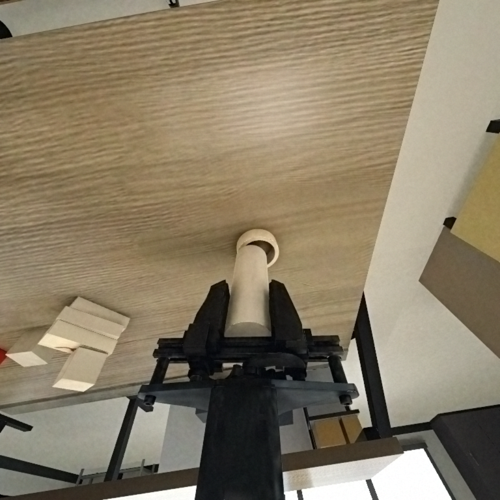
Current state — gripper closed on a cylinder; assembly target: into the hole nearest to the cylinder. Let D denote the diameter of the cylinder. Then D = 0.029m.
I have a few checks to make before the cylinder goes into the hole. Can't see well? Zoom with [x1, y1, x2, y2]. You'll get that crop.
[170, 190, 360, 380]
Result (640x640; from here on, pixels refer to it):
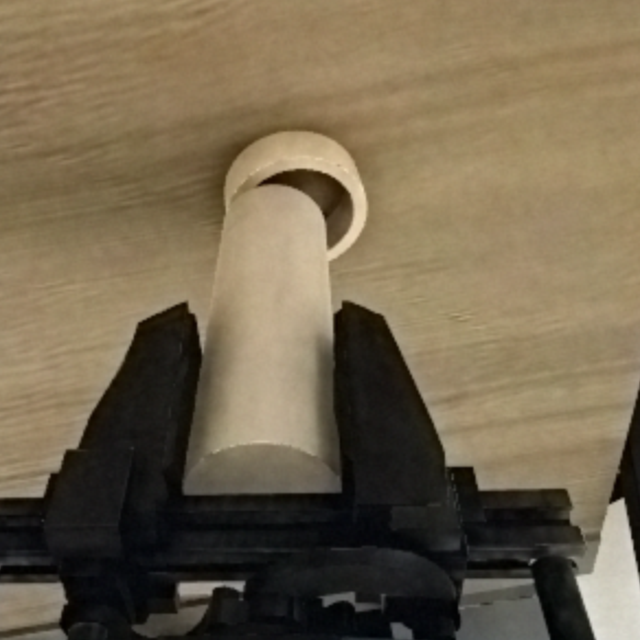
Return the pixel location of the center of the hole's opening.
(297, 217)
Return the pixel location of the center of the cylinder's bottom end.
(274, 229)
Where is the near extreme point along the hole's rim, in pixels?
(289, 170)
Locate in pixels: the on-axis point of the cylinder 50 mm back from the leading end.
(269, 346)
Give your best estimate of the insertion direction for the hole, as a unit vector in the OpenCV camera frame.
[-0.09, -0.59, 0.81]
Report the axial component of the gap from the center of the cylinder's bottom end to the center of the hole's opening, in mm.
3.0 mm
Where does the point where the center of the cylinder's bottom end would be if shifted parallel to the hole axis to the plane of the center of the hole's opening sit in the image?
(273, 222)
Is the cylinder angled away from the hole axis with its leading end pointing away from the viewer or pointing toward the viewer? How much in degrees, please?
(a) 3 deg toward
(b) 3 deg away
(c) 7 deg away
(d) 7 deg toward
c
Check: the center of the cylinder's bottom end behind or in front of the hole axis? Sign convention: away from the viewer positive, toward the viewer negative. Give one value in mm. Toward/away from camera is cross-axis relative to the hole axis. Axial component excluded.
+0.5
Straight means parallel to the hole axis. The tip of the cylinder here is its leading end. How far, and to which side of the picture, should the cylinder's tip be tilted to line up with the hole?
6° to the left
